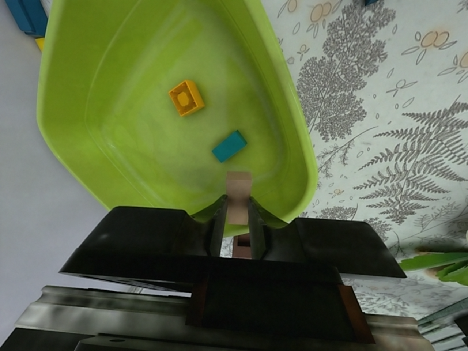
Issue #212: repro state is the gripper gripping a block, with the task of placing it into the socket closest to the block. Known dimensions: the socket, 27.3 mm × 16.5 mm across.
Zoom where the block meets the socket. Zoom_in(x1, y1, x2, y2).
zoom_in(170, 140, 300, 270)
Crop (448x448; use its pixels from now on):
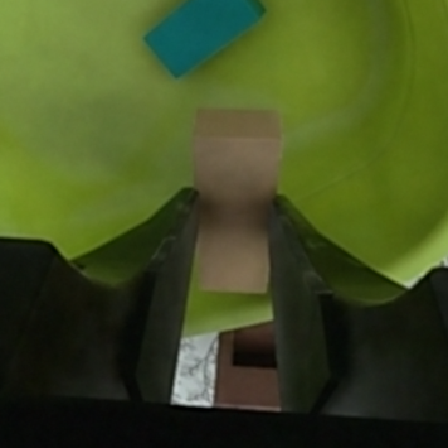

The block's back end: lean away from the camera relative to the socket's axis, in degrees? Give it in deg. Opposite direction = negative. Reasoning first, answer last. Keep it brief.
If it were straight, the block would be seen about 27° from end-on
It's seen about 34° from end-on
Its back end leans 34 - 27 = 7° away from the camera, so its leading end points toward the camera
Final answer: +7

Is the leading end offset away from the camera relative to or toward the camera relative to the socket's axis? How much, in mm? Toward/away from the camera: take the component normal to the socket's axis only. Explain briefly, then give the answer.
Leading end at (233,275), socket at (258,349)
Gap along the axis ≈ 71.0 mm
Pushed straight in, it lands at (235,344)
Its miss has a component of 4.3 px away from the camera
Scale that way ≈ 2.14 px/mm
Offset = 4.3 / 2.14 = 2.0 mm
Final answer: 2.0 mm away

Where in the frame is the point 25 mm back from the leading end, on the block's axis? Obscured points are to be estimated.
(234,234)

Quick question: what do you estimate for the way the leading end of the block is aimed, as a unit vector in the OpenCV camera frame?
[0.00, 0.78, 0.62]

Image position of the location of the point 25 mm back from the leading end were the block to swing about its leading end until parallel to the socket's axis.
(231,241)
